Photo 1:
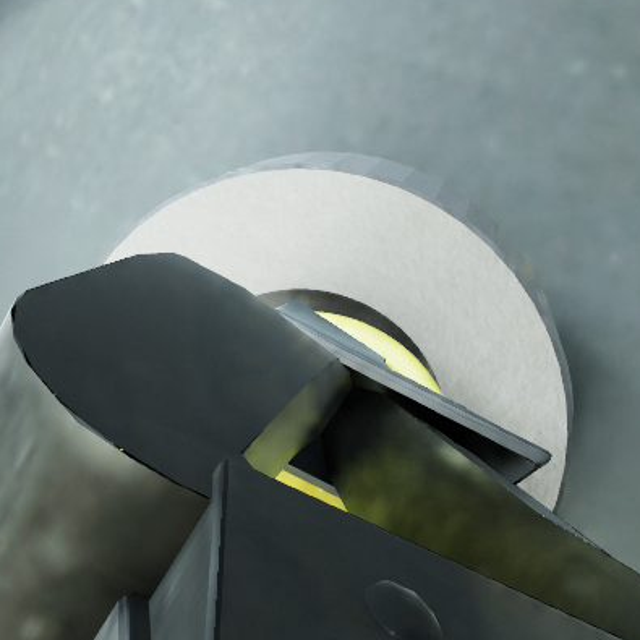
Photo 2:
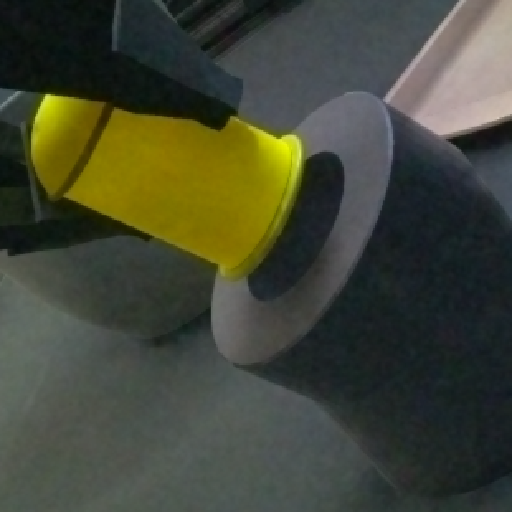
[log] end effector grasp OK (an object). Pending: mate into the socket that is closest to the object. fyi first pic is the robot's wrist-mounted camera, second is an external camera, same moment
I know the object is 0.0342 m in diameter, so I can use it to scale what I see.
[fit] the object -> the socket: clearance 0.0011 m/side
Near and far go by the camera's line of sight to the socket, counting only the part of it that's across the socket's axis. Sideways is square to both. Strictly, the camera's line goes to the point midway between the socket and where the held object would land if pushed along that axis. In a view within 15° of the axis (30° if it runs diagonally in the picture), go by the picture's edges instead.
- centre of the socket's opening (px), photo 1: [303, 430]
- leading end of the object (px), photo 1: [315, 450]
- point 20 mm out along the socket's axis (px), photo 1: [275, 481]
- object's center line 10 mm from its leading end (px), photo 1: [296, 480]
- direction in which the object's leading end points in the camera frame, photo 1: [0.21, -0.28, 0.94]
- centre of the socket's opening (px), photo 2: [293, 224]
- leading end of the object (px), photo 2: [263, 209]
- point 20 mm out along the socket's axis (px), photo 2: [217, 185]
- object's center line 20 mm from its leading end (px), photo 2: [180, 169]
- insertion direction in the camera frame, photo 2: [0.77, 0.41, 0.49]
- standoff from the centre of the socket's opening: 9 mm
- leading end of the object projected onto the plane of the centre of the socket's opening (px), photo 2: [298, 227]
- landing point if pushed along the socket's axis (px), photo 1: [326, 428]
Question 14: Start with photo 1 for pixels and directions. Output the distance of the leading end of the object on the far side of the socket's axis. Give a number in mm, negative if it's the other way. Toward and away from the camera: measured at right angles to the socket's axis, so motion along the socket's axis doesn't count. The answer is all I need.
-2
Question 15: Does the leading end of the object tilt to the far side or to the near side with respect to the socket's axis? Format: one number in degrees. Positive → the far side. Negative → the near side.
-4.3
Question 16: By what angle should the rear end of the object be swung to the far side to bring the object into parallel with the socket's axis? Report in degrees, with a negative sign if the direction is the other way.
-4.3
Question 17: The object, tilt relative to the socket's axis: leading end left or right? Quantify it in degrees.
2.6° right
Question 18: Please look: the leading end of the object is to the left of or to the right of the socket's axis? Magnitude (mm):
2 mm right
